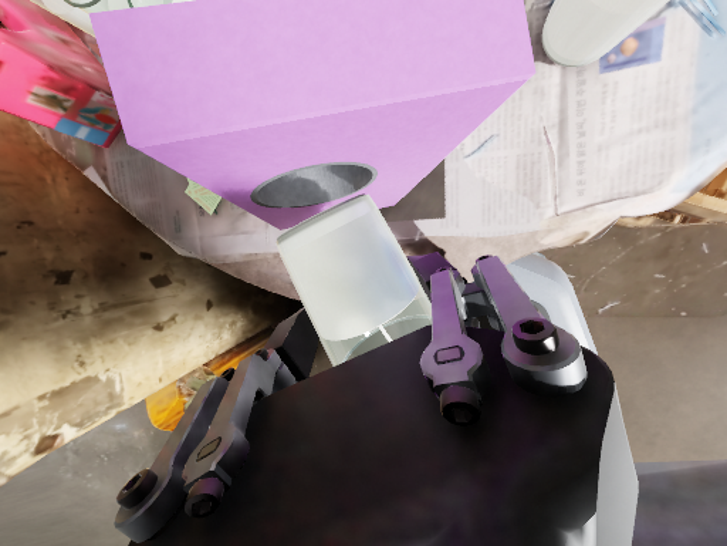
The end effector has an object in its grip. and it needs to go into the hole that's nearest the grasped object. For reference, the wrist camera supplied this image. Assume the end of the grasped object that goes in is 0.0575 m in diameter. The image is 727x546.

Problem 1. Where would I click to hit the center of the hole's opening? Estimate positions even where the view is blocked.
[316, 189]
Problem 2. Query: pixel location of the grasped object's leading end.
[321, 216]
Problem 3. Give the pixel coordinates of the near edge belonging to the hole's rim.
[311, 167]
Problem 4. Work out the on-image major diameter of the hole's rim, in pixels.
119 px
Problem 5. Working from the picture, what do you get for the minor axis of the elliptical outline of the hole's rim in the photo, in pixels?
36 px
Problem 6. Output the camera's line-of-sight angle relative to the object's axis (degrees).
86 degrees
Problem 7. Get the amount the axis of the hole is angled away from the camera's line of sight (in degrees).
74 degrees
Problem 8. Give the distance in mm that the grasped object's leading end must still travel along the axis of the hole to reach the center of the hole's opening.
15 mm
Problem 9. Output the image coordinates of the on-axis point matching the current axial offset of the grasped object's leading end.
[323, 217]
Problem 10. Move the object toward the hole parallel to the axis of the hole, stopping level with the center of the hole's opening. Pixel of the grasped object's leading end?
[314, 187]
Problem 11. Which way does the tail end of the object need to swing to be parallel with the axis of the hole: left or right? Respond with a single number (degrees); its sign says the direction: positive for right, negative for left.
-14
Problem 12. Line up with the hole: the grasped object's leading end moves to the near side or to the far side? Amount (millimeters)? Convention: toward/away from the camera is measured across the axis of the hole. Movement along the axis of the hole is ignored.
Unclear from this view: probably between 2 mm to the far side and 13 mm to the far side. A closer look or another angle would help.
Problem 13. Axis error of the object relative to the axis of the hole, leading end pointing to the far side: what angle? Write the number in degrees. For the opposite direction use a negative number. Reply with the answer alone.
-7
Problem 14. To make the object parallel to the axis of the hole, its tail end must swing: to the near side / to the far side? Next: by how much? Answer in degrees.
near side, 7 degrees
